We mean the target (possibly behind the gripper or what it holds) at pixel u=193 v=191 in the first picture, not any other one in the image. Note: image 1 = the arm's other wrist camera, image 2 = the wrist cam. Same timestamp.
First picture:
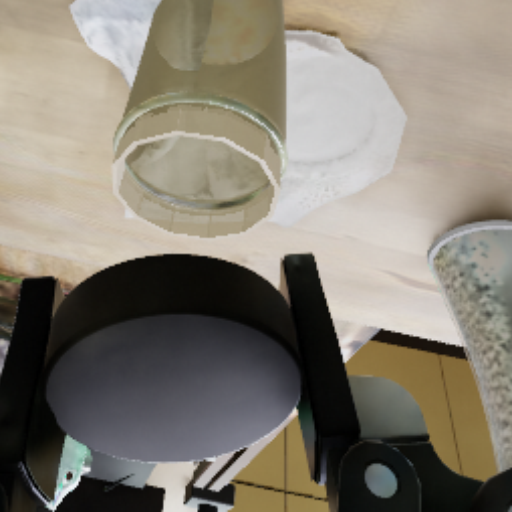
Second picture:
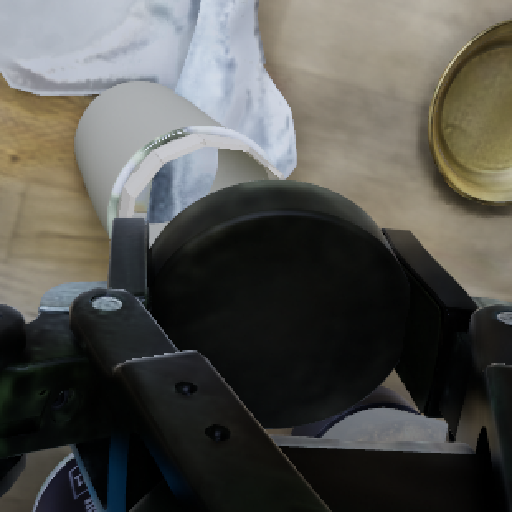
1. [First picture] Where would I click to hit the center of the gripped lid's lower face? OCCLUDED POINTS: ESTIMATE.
[173, 337]

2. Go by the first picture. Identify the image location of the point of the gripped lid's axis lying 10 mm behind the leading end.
[173, 381]

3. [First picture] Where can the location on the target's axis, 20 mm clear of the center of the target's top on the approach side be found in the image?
[183, 257]

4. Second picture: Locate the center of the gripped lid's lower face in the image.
[265, 290]

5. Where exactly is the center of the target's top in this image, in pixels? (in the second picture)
[211, 228]

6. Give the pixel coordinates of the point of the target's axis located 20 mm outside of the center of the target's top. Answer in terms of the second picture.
[236, 255]

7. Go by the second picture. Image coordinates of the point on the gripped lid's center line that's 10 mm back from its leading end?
[273, 319]

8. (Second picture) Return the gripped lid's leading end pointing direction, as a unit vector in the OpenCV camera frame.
[0.02, -0.44, 0.90]

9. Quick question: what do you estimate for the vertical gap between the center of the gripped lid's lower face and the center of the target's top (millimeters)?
39 mm

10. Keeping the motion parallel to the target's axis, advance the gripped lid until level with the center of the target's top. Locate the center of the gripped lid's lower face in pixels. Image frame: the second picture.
[209, 229]

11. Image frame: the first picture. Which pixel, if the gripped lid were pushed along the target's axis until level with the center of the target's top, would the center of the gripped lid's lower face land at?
[195, 190]

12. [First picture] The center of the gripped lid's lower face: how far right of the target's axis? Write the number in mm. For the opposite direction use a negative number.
0

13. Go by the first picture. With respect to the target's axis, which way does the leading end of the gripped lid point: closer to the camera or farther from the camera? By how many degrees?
farther, 13°

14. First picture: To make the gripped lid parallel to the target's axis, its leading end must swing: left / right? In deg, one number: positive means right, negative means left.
+8

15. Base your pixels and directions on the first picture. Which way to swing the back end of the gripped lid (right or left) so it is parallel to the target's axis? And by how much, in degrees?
left, 8°
